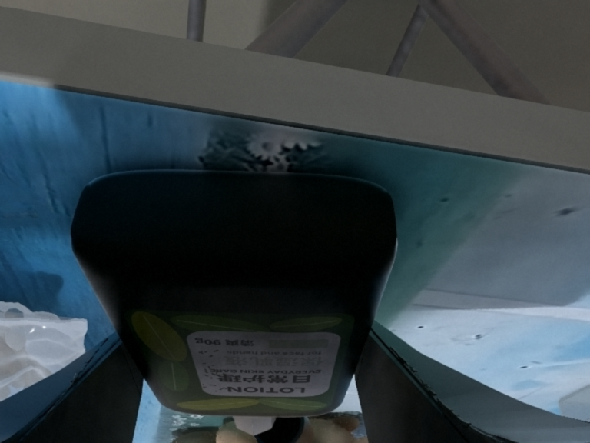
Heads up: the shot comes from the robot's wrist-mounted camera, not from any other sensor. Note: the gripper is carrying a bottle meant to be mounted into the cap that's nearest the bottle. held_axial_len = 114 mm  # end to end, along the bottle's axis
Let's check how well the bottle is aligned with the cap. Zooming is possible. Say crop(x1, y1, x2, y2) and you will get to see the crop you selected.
crop(150, 283, 310, 443)
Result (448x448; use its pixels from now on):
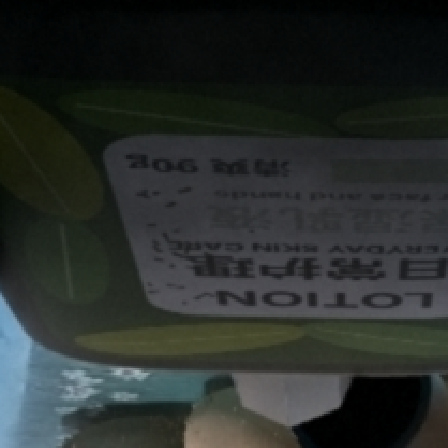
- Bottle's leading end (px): (293, 356)
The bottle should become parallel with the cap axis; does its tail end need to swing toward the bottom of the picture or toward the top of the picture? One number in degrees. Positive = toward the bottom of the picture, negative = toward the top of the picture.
2
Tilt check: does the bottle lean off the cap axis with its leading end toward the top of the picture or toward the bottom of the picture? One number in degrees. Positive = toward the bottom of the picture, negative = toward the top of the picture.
2
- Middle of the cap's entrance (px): (356, 388)
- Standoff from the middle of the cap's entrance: 27.3 mm
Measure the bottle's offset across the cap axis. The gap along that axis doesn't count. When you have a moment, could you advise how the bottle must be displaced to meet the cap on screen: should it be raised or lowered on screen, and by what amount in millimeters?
Raised, 2.8 mm
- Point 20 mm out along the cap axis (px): (325, 348)
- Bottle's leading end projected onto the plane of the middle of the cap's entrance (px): (339, 410)
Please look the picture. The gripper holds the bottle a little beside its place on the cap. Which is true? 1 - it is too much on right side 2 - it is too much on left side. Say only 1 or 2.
2
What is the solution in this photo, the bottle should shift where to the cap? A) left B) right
B
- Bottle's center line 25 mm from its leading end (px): (286, 288)
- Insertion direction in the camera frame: [0.17, 0.55, 0.82]
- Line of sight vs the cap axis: 18°
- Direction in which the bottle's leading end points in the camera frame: [-0.03, 0.58, 0.81]
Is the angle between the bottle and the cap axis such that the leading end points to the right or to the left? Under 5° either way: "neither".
Left
